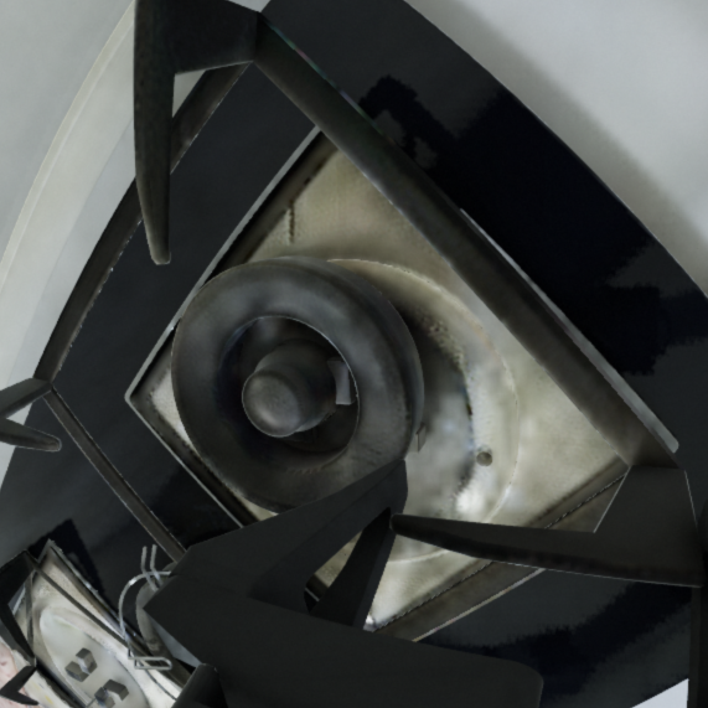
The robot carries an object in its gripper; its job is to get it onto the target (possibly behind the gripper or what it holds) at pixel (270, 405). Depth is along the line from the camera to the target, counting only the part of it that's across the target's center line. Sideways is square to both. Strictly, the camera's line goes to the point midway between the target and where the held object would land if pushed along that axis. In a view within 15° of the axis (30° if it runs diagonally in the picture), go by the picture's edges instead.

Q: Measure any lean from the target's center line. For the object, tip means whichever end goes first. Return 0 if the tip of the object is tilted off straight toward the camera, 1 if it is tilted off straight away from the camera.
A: 0
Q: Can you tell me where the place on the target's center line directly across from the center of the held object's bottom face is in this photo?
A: [239, 427]
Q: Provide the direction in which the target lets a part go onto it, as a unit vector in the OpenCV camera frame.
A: [0.25, -0.29, 0.92]
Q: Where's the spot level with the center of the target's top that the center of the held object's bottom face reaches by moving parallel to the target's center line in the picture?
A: [298, 399]
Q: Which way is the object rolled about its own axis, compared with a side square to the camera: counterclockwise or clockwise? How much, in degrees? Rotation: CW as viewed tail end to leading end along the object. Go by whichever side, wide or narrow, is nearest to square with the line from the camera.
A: Counterclockwise, 8 degrees
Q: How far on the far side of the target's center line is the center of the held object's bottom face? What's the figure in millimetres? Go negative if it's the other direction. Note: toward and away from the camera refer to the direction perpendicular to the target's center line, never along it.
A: -14.4
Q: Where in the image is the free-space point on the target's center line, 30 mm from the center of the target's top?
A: [234, 431]
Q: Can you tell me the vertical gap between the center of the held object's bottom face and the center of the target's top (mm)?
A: 26.3 mm
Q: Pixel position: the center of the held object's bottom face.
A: [269, 421]
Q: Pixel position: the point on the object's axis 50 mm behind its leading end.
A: [193, 477]
